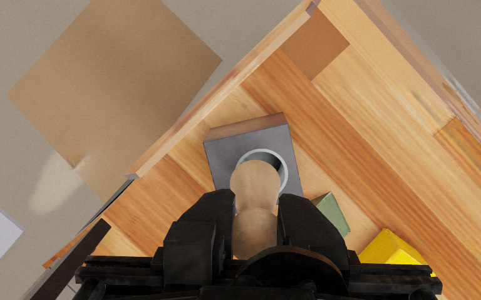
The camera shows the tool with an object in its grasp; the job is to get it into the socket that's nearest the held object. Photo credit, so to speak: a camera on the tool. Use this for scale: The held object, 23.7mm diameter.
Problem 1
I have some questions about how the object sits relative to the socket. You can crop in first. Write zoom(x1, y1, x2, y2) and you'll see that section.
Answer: zoom(190, 140, 340, 290)
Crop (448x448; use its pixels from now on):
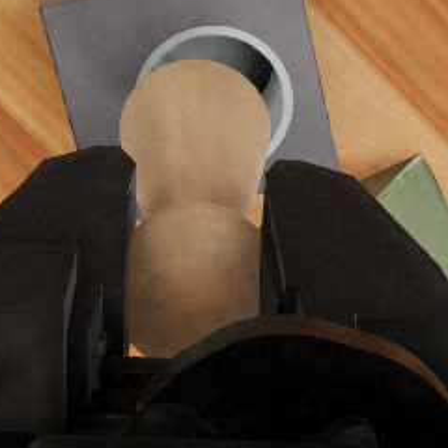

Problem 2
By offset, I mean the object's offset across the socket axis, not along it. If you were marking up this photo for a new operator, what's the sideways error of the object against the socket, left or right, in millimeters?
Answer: Left, 3.2 mm

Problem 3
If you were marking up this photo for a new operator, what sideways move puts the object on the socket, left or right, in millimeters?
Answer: Right, 3.2 mm
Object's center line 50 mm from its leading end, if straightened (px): [197, 264]
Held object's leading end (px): [194, 130]
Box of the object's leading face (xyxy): [120, 59, 269, 198]
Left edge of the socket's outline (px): [142, 105]
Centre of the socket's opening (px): [213, 103]
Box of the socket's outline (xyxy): [142, 34, 284, 169]
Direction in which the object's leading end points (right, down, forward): [0.03, -0.29, 0.96]

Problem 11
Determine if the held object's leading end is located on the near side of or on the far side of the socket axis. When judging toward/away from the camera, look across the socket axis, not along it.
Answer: Near side
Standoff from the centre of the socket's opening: 21.7 mm
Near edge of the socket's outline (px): [210, 34]

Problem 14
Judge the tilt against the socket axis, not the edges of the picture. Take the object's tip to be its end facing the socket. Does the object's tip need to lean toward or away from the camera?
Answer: It needs to lean away from the camera.

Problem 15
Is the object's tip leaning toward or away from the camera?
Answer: It's leaning toward the camera.
